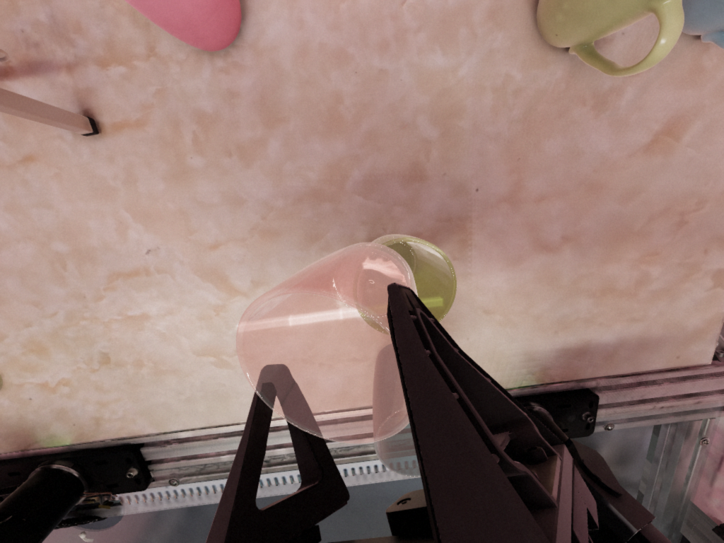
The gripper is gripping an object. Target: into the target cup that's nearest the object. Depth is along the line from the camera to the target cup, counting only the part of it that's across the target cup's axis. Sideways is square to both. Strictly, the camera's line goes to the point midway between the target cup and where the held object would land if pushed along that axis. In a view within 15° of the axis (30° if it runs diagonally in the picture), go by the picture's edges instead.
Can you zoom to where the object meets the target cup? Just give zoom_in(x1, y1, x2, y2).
zoom_in(230, 180, 560, 510)
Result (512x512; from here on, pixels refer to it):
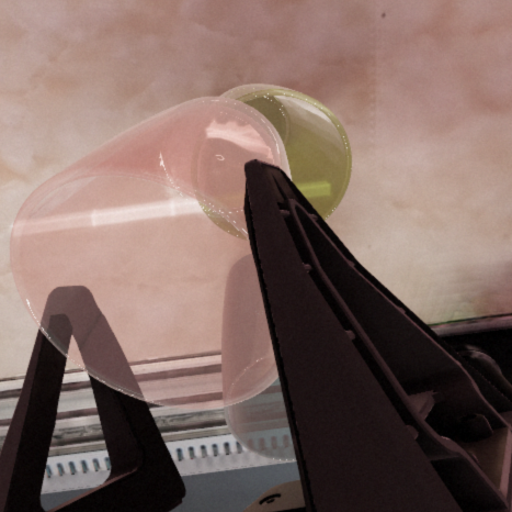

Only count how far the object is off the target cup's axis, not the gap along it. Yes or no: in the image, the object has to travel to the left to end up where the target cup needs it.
No

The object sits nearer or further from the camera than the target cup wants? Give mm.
Nearer, 22.4 mm.

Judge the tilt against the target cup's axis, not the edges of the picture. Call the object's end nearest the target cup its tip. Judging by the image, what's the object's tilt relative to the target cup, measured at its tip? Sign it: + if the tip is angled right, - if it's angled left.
20°

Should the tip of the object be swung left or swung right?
It should be swung left.
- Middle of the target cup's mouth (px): [272, 171]
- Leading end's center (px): [219, 158]
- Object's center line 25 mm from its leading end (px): [205, 185]
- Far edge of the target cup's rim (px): [298, 233]
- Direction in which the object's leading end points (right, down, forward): [0.27, -0.40, 0.88]
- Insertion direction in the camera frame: [-0.04, -0.27, 0.96]
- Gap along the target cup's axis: 16.2 mm
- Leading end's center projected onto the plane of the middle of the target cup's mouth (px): [217, 148]
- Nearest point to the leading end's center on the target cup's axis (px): [279, 182]
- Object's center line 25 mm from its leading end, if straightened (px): [224, 178]
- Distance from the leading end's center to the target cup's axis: 30.7 mm
